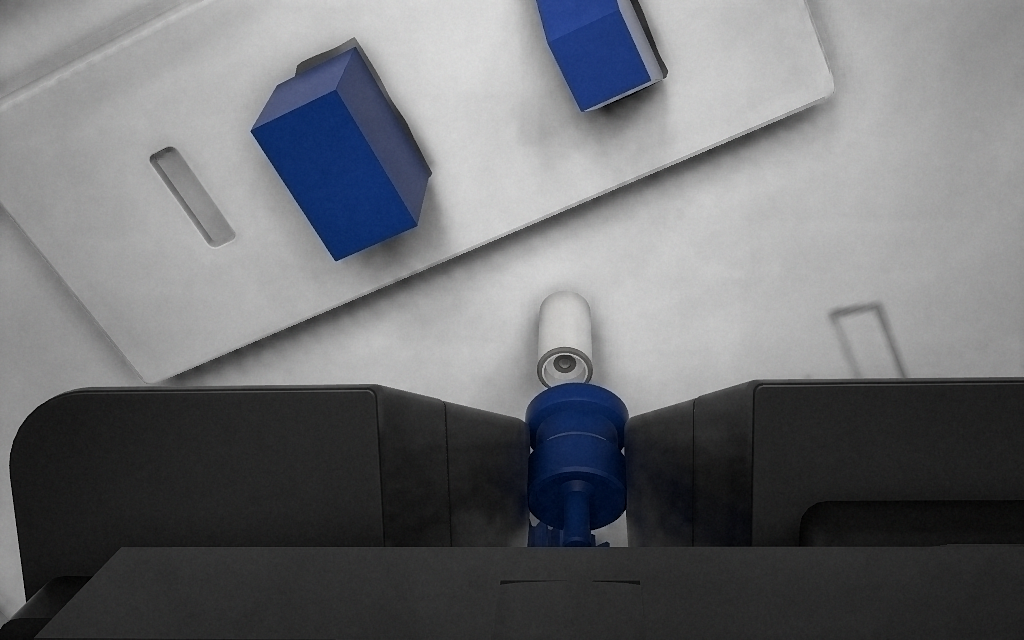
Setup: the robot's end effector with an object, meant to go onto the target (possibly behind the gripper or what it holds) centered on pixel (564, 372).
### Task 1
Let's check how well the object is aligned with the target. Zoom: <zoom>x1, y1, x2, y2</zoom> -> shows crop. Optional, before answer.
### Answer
<zoom>400, 260, 770, 630</zoom>
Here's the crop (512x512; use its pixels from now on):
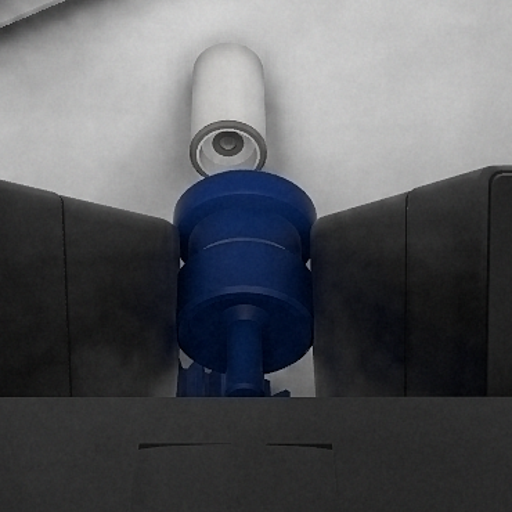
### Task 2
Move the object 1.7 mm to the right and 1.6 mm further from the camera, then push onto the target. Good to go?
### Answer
Not yet. That move goes the wrong way. Swing the object's rear end 10.2° nearer to the camera, pivoting on its leading end. Move the object 1.7 mm to the left and 1.6 mm further from the camera. Then guide it straight on.
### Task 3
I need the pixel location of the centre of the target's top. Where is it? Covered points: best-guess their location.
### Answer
[228, 155]
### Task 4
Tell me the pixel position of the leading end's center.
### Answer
[244, 216]
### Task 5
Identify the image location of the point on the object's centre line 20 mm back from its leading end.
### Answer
[244, 377]
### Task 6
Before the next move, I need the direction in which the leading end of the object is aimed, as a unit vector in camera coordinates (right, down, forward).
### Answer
[0.04, -0.67, 0.74]
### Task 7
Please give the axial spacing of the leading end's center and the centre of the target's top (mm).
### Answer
13.2 mm
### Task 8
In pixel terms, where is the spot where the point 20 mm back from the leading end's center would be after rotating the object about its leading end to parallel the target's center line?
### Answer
[246, 350]
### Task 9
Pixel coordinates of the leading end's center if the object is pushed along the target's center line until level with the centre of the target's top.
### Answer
[243, 142]
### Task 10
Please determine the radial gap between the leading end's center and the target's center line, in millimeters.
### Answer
2.3 mm
